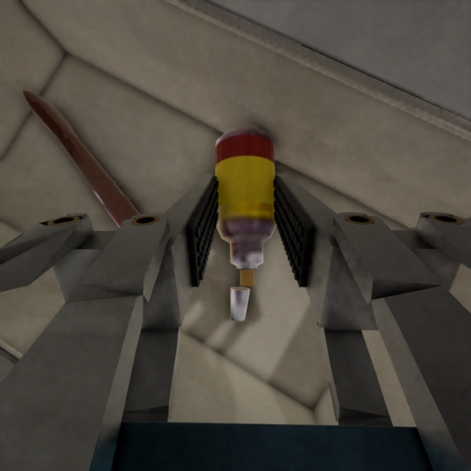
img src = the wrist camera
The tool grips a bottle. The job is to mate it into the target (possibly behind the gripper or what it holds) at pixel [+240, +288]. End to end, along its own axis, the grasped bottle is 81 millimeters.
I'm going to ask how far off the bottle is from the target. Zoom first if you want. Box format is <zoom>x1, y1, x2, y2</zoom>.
<zoom>200, 210, 300, 310</zoom>
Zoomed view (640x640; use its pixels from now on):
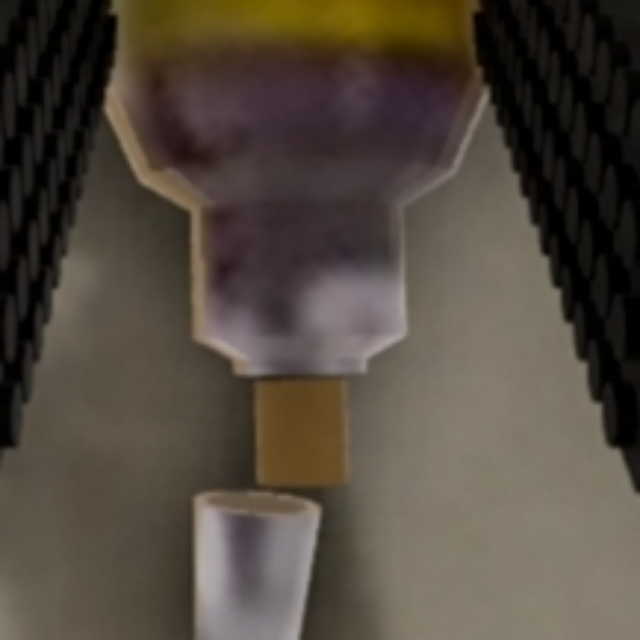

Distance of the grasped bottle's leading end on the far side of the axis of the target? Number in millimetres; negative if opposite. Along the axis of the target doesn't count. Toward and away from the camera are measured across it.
-4.3

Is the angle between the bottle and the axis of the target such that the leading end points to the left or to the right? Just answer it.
Right

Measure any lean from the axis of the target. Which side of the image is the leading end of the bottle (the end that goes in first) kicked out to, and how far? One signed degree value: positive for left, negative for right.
-5.7°

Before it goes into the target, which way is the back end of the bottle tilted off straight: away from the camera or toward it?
The back end is tilted 4.3° away from the camera.

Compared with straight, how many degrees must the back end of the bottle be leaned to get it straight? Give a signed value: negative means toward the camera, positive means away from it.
-4.3°

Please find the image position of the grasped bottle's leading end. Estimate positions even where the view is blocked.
x=302, y=482

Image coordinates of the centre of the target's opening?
x=257, y=503

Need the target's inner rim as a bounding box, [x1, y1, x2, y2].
[206, 493, 309, 513]

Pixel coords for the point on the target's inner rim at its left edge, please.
x=205, y=499

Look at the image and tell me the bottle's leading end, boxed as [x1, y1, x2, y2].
[257, 478, 348, 486]

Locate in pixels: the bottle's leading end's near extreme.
x=302, y=486

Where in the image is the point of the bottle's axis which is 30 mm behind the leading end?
x=295, y=119

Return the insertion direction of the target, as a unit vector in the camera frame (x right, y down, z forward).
[-0.08, 1.00, -0.04]

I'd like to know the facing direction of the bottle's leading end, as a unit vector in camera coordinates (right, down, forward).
[0.02, 0.99, -0.12]

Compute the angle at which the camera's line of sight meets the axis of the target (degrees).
80.1°

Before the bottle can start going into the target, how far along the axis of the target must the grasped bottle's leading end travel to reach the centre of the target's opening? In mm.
2.8 mm

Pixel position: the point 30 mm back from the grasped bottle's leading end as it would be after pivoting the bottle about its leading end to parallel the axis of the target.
x=331, y=117

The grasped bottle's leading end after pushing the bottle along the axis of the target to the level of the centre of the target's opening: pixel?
x=300, y=516

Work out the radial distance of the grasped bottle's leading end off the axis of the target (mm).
5.7 mm
